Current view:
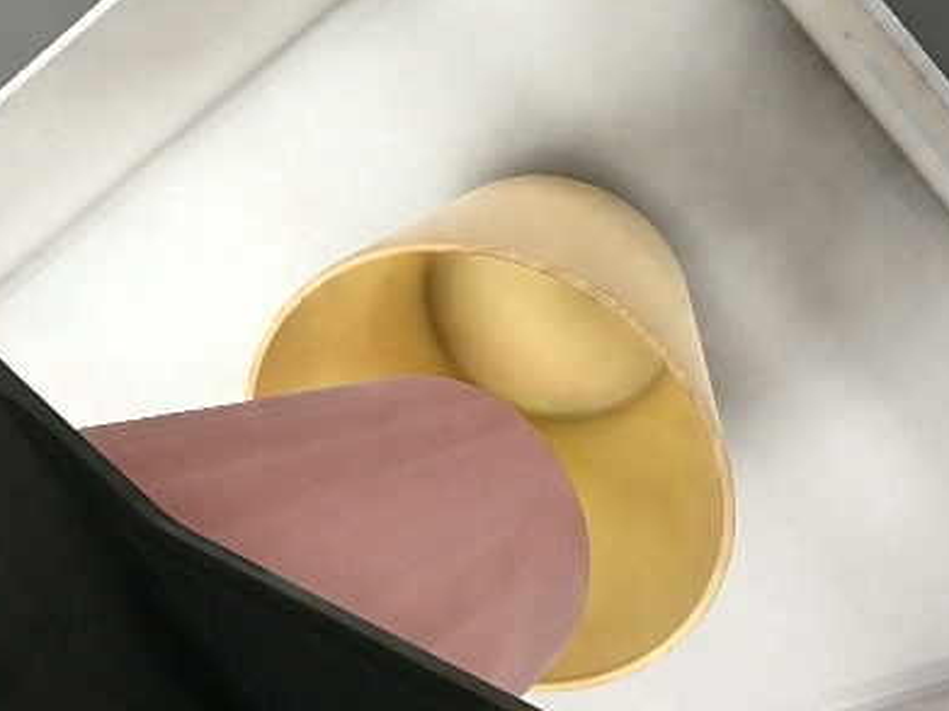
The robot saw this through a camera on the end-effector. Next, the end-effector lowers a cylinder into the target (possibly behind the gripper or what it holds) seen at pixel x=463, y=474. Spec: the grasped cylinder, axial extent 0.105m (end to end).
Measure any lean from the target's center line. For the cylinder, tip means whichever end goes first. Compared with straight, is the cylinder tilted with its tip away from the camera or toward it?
It's tilted with its tip away from the camera.
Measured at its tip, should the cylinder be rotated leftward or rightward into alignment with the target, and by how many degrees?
Leftward, 14°
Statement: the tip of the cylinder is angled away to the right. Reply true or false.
true
